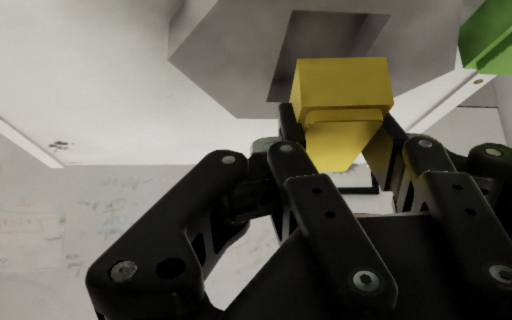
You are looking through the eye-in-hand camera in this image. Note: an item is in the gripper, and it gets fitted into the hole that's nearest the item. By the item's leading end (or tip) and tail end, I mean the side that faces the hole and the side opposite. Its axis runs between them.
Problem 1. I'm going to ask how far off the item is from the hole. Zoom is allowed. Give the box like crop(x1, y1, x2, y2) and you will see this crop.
crop(250, 0, 470, 220)
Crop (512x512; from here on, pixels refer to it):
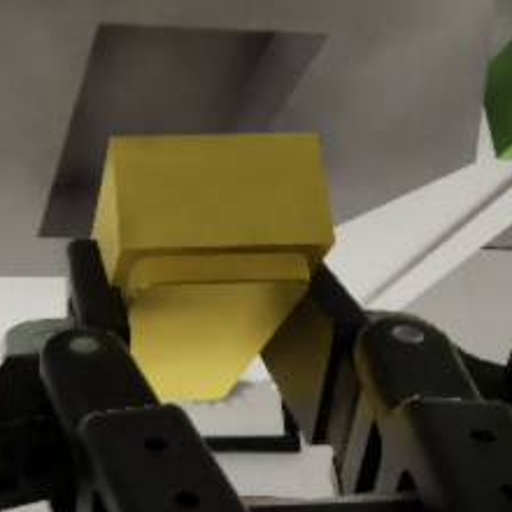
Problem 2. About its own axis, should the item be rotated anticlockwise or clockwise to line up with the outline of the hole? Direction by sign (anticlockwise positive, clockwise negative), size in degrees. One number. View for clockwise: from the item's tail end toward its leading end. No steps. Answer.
-6
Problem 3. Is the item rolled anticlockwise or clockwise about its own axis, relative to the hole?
anticlockwise
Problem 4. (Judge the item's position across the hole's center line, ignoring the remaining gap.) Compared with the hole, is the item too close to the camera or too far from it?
Too far
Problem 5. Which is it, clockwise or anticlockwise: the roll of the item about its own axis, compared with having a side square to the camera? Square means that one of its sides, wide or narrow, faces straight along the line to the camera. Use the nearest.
clockwise
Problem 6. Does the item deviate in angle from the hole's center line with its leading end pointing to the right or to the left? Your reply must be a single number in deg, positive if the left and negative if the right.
0
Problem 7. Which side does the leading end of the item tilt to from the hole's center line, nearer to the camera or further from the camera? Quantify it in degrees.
further, 1°
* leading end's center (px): (175, 234)
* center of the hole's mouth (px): (156, 154)
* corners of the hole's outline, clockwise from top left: (98, 22), (330, 34), (194, 241), (37, 237)
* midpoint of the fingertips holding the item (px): (178, 282)
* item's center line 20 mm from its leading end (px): (186, 332)
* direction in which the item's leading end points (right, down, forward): [-0.03, -0.94, 0.33]
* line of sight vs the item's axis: 62°
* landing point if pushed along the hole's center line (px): (168, 168)
